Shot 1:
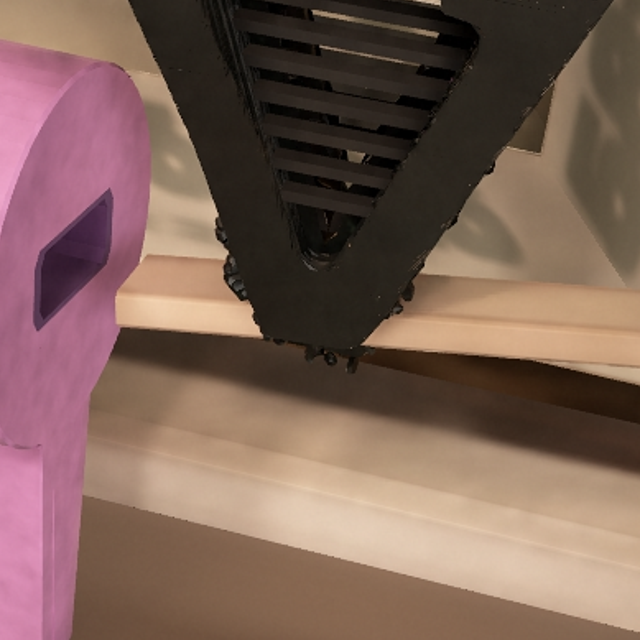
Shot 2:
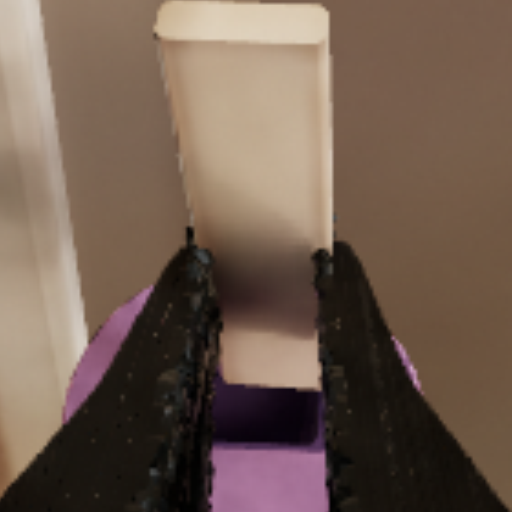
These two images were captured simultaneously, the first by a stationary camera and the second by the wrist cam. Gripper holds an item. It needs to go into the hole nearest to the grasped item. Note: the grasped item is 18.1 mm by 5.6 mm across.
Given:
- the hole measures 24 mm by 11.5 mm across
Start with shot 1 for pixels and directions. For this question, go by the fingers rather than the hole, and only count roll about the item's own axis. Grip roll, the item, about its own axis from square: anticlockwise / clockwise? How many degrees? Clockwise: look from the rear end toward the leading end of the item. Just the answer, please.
clockwise, 6°

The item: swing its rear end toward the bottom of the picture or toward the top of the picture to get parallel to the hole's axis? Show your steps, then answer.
Leading end at (133, 289)
50 mm back along its center line: (463, 314)
If it were straight, that would be at (452, 367)
The difference has a component of 54.3 px toward the top of the picture
At about 6.92 px/mm, that's 54.3 / 6.92 = 7.8 mm
Its rear end leans asin(7.8 / 50) = 9° that way, so its leading end points toward the bottom of the picture
Final answer: down

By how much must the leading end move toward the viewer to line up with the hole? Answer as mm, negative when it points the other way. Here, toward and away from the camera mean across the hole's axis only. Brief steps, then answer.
Shot 1: leading end at (133, 289), hole at (74, 258)
Shot 2: leading end at (278, 369), hole at (247, 409)
Let g be the gap along the axis, d the offset away from shot 1's camera, and s the offset downward in shot 1
s ≈ 2.5 mm
In shot 1 it looks 9.7 mm out along the axis: 0.93 g + 0.36 d = 9.7
In shot 2 it looks 4.2 mm across the axis (right is positive): -0.9 d + 0.43 s = 4.2
Solving: g = 11.8 mm, d = -3.5 mm
Final answer: -3.5

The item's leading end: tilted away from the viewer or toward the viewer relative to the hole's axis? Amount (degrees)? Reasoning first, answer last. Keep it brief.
If it were straight, the item would be seen about 71° from end-on
It's seen about 74° from end-on
Its rear end leans 74 - 71 = 3° away from the viewer, so its leading end points toward the viewer
Final answer: toward, 3°

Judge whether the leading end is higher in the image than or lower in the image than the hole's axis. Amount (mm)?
lower, 2.5 mm

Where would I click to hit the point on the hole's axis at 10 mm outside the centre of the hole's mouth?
(134, 272)

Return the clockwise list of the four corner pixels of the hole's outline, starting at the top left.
(41, 255), (107, 195), (104, 260), (39, 324)

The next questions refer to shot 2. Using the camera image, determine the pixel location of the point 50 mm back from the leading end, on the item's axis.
(259, 190)

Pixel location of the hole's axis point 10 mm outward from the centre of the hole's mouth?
(251, 376)

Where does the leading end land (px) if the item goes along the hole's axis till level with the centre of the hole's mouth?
(273, 408)

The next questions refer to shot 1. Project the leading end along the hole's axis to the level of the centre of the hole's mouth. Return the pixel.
(62, 272)

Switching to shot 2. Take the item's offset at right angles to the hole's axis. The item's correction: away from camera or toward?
Toward the camera.

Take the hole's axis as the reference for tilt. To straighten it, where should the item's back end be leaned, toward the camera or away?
It should be leaned away from the camera.

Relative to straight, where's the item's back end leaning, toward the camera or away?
It's leaning toward the camera.
